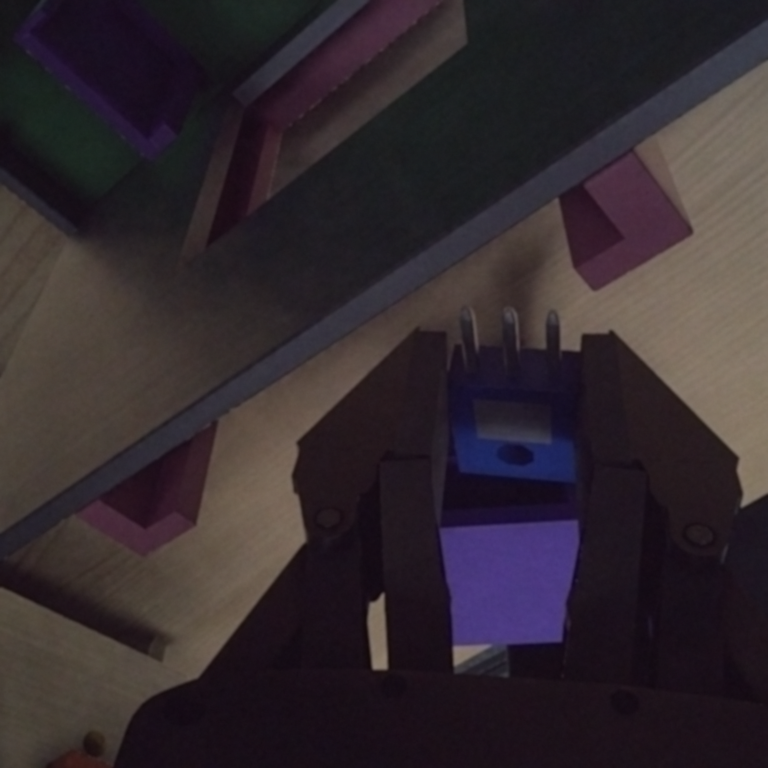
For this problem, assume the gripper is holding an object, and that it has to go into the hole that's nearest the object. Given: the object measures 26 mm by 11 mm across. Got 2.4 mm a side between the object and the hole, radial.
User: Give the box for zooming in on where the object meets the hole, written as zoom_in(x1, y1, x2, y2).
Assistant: zoom_in(328, 200, 768, 640)
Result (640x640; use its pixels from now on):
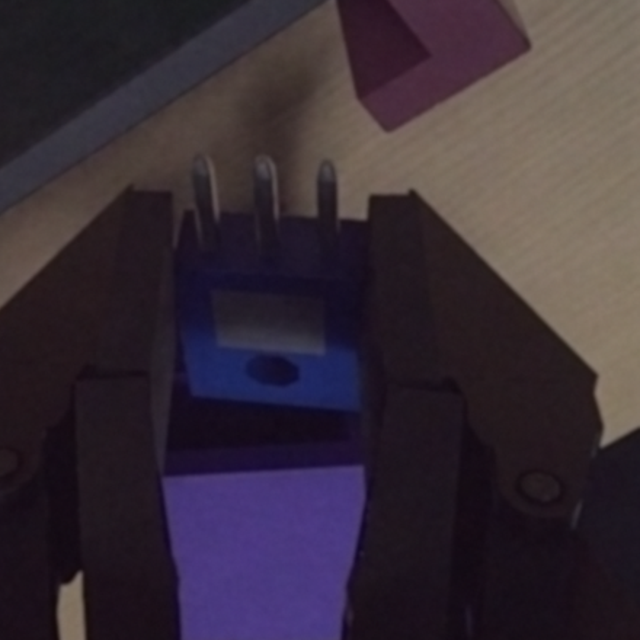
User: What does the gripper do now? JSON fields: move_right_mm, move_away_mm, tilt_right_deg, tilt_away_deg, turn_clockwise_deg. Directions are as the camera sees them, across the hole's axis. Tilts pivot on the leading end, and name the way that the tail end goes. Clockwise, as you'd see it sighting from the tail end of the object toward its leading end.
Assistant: {"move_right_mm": -5.8, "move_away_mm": -5.4, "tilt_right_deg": 1, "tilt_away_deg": 8, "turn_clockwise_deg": -12}
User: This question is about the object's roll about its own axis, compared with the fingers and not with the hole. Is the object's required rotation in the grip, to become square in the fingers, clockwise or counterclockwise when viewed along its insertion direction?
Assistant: Counterclockwise
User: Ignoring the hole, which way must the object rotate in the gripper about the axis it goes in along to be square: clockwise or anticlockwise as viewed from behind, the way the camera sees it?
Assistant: anticlockwise
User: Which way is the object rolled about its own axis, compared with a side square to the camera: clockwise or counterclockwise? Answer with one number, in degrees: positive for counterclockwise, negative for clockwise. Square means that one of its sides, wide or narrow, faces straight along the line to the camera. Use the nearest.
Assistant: -10.0
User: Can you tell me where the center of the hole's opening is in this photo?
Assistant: (243, 406)
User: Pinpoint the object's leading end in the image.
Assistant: (279, 374)
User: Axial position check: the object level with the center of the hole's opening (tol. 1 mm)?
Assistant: yes
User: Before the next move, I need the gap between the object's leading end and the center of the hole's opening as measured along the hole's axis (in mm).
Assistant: 1.0
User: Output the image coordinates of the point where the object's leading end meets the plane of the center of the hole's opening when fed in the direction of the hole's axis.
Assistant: (279, 378)
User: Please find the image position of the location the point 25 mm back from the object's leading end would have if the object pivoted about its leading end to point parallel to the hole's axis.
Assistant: (274, 256)
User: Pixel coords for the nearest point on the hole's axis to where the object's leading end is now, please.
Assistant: (242, 402)
